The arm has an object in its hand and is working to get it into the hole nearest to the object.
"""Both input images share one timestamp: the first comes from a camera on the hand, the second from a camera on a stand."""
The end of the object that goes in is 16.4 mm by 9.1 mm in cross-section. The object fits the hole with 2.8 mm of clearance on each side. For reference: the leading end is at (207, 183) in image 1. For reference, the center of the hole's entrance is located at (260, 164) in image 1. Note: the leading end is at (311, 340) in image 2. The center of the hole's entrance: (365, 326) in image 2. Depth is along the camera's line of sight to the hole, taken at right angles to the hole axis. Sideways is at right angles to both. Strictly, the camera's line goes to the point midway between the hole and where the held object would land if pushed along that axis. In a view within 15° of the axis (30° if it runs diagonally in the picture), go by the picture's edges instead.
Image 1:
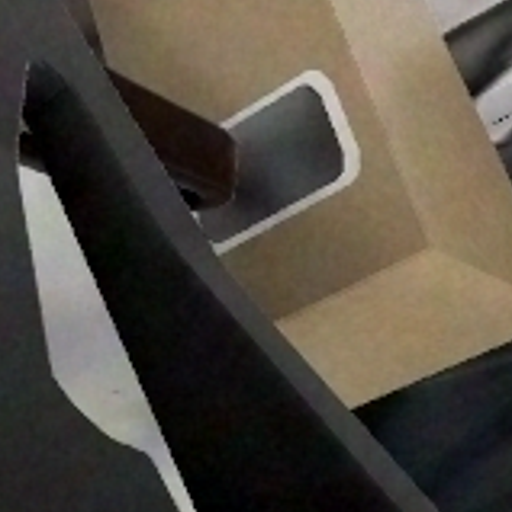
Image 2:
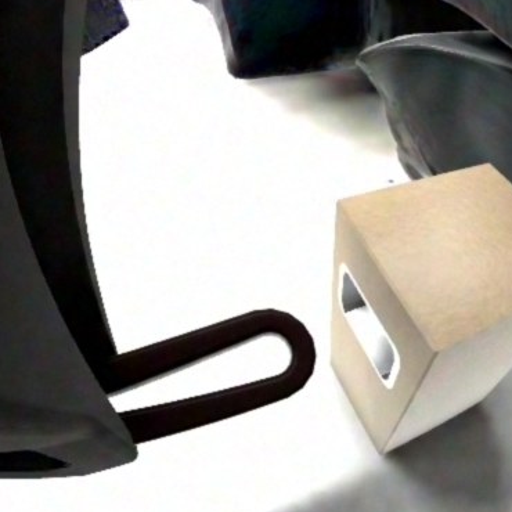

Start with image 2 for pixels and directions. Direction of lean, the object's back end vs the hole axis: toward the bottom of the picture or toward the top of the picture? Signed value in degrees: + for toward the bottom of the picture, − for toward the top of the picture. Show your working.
Leading end at (311, 340)
30 mm back along its center line: (158, 391)
If it were straight, that would be at (157, 390)
The difference has a component of 1.9 px toward the bottom of the picture
At about 5.7 px/mm, that's 1.9 / 5.7 = 0.3 mm
Its back end leans asin(0.3 / 30) = 1° that way, so its leading end points toward the top of the picture
Answer: 1

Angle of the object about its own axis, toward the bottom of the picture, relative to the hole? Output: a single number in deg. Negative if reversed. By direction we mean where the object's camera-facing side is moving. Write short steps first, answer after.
Across its leading end, its midline runs from (302, 317) to (320, 362)
Matched to the hole, that would run from (302, 321) to (321, 360)
So it's rolled about 24° toward the bottom of the picture
Answer: 24

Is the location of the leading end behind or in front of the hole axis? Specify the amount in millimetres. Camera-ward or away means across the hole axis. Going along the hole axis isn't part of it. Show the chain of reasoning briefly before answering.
Image 2: leading end at (311, 340), hole at (365, 326)
Image 1: leading end at (207, 183), hole at (260, 164)
Let g be the gap along the axis, d the offset away from image 2's camera, and s the offset downward in image 2
s ≈ -1.3 mm
In image 2 it looks 10.1 mm out along the axis: 0.95 g + 0.3 d = 10.1
In image 1 it looks 4.8 mm across the axis (down is positive): -0.91 d + 0.41 s = 4.8
Solving: g = 12.5 mm, d = -5.9 mm
Answer: In front, 5.9 mm

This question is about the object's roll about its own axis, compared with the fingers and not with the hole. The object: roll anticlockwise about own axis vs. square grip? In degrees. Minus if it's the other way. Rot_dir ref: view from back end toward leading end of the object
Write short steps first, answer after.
Across its leading end, its midline runs from (302, 317) to (320, 362)
Square in the fingers, that would run from (302, 320) to (321, 360)
So it's rolled about 22° clockwise
Answer: -22

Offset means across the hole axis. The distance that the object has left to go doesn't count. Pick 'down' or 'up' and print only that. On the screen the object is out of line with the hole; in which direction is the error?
up

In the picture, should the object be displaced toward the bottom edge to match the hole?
Yes

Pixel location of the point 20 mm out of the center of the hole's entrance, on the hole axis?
(273, 360)

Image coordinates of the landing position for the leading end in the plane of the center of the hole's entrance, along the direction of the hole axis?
(371, 317)

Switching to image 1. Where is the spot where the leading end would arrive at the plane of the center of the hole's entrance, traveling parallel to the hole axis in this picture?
(264, 208)

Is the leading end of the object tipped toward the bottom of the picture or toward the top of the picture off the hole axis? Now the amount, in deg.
Down, 1°
